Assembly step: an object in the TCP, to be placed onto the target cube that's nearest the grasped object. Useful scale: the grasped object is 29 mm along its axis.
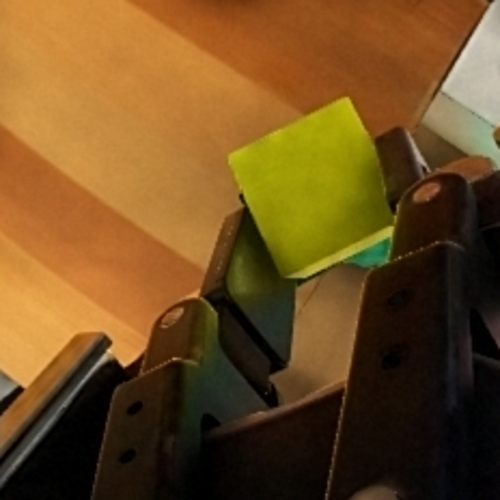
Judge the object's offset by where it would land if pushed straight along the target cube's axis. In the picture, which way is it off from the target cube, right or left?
right

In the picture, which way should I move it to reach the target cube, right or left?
left

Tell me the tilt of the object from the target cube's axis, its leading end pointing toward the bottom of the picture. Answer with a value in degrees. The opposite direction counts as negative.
+11.6

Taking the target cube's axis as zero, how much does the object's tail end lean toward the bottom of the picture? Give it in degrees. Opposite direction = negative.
-11.6

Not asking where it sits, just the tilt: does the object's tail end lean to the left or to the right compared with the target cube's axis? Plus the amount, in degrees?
Left, 7.3°

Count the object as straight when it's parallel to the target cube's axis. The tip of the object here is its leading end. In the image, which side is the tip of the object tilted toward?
Right

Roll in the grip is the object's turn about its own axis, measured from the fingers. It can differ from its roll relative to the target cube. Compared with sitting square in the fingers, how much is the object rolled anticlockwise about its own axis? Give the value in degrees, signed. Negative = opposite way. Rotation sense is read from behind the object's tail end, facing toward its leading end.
+0.1

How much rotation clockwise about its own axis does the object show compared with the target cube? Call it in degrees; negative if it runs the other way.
+3.7

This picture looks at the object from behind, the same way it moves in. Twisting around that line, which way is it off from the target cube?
Clockwise.

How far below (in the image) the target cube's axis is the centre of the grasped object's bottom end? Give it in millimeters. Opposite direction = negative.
-4.2

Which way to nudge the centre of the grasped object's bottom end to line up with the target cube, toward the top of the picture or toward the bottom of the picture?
Down
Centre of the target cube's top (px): (312,216)
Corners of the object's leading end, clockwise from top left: (255,177), (357,127), (408,227), (303,278)
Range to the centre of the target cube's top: 16.5 cm

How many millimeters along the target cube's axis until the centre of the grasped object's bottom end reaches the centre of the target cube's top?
Hard to tell from nearly end-on: probably 0 to 18 mm. A look from the side would settle it.
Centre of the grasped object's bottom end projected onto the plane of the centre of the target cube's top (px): (330,200)
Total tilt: 13.7°
